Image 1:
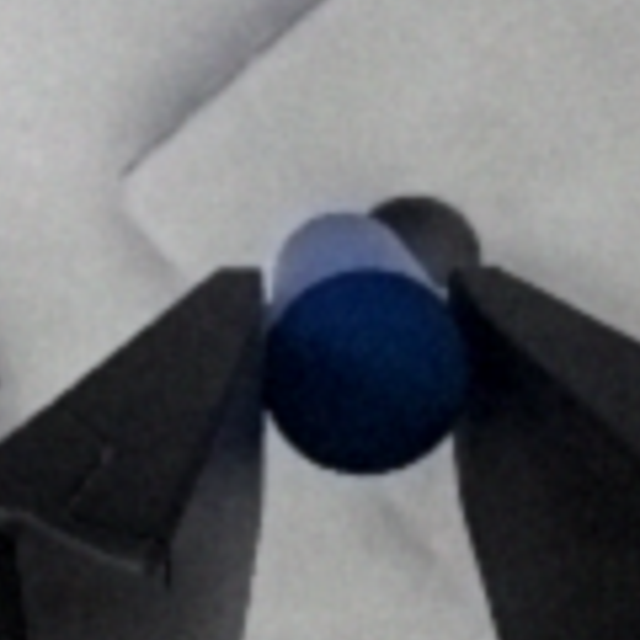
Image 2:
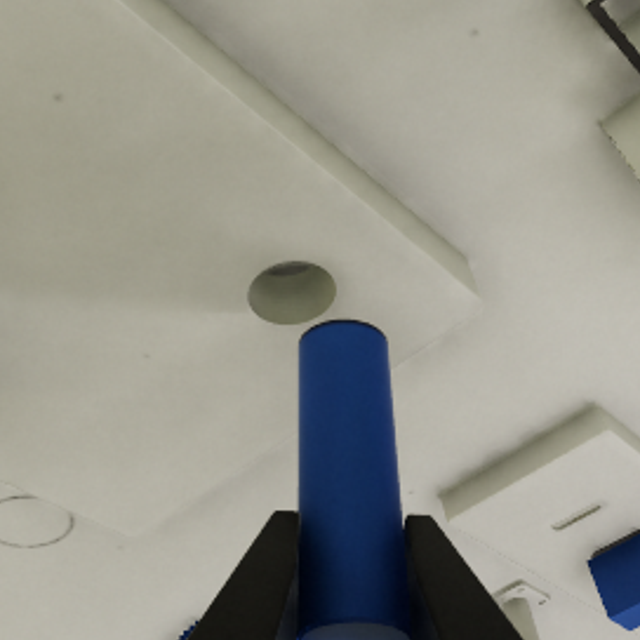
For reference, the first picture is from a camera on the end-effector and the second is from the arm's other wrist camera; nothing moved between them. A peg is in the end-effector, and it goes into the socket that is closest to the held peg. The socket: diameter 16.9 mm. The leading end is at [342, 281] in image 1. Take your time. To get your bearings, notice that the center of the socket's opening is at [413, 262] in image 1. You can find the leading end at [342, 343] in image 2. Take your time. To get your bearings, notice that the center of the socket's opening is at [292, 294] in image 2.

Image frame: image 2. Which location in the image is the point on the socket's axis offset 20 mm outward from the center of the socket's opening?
[304, 377]
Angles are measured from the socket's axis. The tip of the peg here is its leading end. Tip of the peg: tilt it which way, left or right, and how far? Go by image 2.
7° to the left
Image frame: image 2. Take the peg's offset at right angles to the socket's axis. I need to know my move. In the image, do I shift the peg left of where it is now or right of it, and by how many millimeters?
Left of it, 7.8 mm
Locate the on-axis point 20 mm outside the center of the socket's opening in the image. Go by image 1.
[409, 310]
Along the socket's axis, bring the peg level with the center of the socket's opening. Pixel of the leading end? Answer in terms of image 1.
[350, 253]
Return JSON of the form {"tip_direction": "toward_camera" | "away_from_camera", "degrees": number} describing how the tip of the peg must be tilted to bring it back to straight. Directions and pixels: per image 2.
{"tip_direction": "away_from_camera", "degrees": 7}
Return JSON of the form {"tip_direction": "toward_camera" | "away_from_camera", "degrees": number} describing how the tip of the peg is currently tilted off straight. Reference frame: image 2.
{"tip_direction": "toward_camera", "degrees": 7}
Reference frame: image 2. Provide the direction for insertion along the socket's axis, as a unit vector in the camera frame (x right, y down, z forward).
[-0.10, -0.59, 0.80]
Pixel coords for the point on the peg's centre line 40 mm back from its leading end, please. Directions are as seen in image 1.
[361, 351]
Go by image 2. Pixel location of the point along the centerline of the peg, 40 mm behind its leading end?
[352, 573]
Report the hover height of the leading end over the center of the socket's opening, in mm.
12.4 mm
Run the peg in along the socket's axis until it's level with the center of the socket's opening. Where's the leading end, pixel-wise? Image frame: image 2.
[333, 294]
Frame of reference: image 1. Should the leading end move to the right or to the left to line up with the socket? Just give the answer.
right
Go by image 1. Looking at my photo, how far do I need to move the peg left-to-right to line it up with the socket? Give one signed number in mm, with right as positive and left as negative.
+8.0 mm
